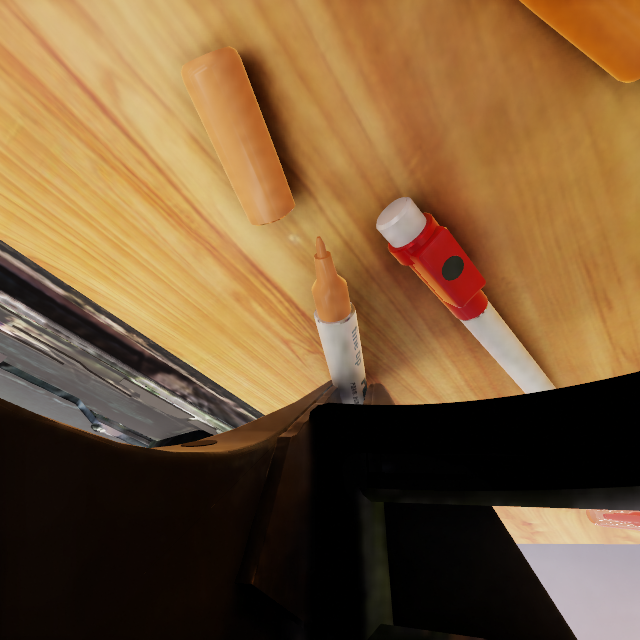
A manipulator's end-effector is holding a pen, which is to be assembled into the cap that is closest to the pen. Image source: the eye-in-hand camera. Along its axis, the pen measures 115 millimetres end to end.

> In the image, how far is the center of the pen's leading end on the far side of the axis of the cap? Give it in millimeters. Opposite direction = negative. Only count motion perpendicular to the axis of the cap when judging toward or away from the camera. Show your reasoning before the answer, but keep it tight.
Leading end at [318, 237], cap at [272, 213]
Gap along the axis ≈ 6.7 mm
Pushed straight in, it lands at [310, 211]
Its miss has a component of 12.0 px toward the camera
Scale that way ≈ 1.47 px/mm
Offset = 12.0 / 1.47 = 8.2 mm
Answer: -8.2
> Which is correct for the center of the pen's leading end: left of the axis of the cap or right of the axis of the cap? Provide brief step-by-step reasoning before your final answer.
Leading end at [318, 237], cap at [272, 213]
Gap along the axis ≈ 6.7 mm
Pushed straight in, it lands at [310, 211]
Its miss has a component of 35.8 px right
Scale that way ≈ 4.09 px/mm
Offset = 35.8 / 4.09 = 8.8 mm
Answer: right
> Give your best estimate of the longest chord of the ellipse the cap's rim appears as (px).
42 px
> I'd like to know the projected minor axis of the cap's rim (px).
15 px
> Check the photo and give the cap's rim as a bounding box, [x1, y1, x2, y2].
[253, 203, 292, 224]
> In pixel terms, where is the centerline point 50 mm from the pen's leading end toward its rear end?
[345, 365]
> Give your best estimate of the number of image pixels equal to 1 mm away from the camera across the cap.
1.4
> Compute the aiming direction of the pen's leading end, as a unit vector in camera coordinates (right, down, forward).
[-0.19, -0.74, -0.65]
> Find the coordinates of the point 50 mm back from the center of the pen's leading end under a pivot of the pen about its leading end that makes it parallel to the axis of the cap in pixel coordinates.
[359, 360]
